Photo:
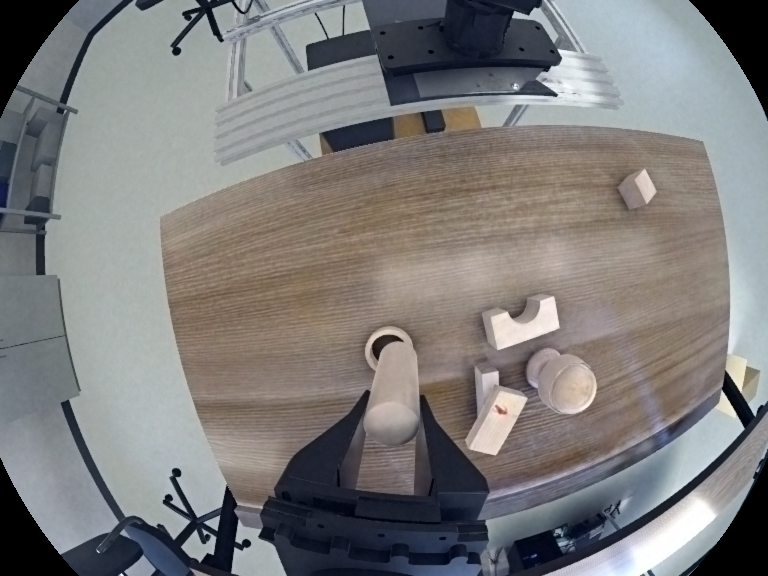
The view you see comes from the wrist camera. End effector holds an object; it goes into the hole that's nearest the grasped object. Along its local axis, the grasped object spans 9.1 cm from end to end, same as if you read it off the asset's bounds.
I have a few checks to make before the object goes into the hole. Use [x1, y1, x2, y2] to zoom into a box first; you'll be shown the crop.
[340, 310, 470, 440]
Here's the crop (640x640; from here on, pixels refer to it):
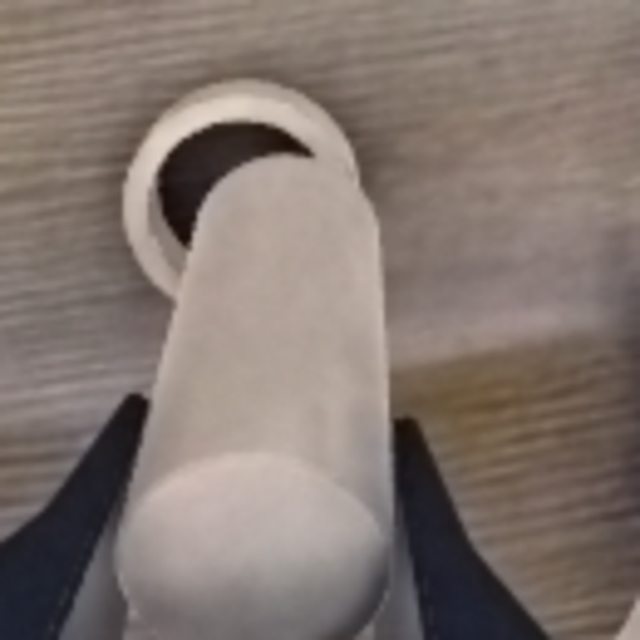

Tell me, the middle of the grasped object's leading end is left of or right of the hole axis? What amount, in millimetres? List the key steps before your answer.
Leading end at (286, 240), hole at (240, 210)
Gap along the axis ≈ 15.4 mm
Pushed straight in, it lands at (289, 215)
Its miss has a component of 49.0 px right
Scale that way ≈ 5.7 px/mm
Offset = 49.0 / 5.7 = 8.6 mm
=> Right, 8.6 mm

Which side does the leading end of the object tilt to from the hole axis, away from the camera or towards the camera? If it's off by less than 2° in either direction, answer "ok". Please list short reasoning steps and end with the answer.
Leading end at (286, 240)
50 mm back along its center line: (273, 387)
If it were straight, that would be at (274, 349)
The difference has a component of 38.7 px away from the camera
At about 6.92 px/mm, that's 38.7 / 6.92 = 5.6 mm
Its rear end leans asin(5.6 / 50) = 6° that way, so its leading end points towards the camera
=> Towards

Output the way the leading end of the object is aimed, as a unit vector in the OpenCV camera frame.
[0.08, -0.16, 0.98]
